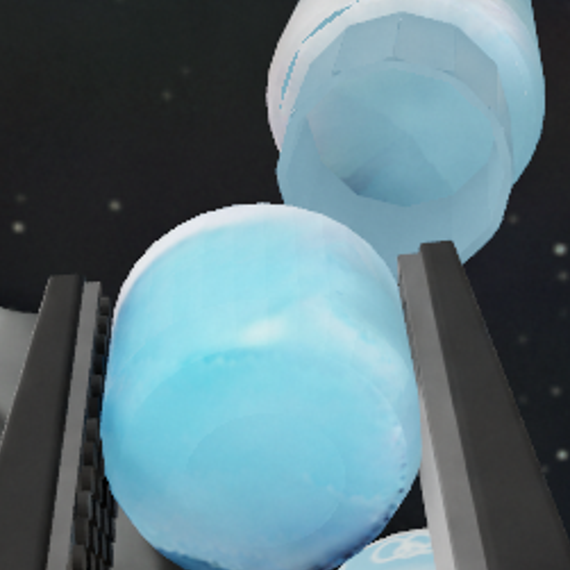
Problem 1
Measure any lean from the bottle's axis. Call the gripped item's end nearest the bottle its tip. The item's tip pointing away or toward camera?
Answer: toward
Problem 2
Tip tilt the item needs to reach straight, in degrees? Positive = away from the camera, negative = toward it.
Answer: +4°
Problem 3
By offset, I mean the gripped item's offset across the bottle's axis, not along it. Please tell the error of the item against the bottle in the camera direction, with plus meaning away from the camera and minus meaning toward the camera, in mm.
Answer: +20.9 mm
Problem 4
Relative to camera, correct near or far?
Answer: Near
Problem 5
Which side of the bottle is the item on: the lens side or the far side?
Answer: the far side
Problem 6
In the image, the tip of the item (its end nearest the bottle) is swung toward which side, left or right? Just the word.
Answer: left
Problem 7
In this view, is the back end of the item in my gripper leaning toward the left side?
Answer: No
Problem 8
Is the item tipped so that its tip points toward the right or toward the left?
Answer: Its tip points toward the left.
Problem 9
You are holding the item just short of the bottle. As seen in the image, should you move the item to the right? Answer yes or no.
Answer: Yes
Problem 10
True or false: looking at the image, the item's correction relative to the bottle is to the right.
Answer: True
